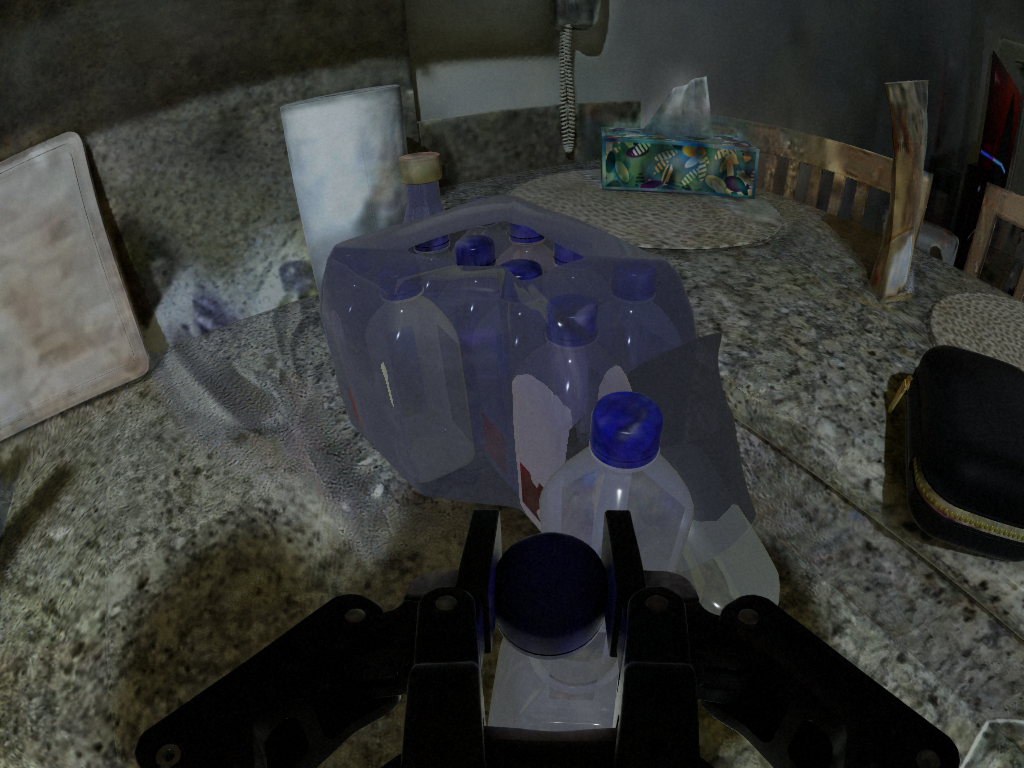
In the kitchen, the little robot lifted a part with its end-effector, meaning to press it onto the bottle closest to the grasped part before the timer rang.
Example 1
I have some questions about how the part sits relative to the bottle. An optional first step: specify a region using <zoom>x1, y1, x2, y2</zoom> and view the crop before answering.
<zoom>430, 470, 710, 750</zoom>
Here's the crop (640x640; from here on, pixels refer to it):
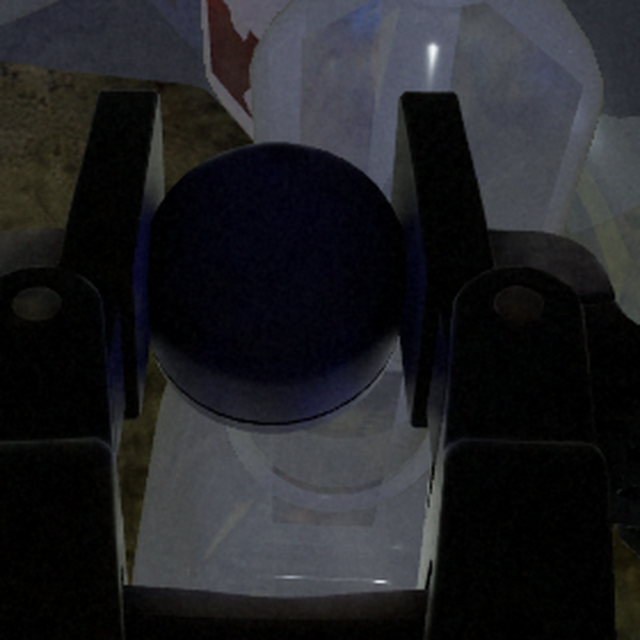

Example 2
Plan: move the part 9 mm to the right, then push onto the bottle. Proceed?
Not yet. Swing the part's rear end 6° further from the camera, pivoting on its lower end. Then make that move, and slide it straight on.
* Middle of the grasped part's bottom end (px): (274, 318)
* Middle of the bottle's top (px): (344, 346)
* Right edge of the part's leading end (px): (400, 322)
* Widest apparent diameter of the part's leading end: 250 px
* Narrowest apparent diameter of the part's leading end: 223 px
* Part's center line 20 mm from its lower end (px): (273, 246)
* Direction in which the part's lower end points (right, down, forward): [0.06, 0.75, 0.66]
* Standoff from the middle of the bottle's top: 7 mm
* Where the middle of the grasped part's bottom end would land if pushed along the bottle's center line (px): (274, 343)
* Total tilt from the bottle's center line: 6°
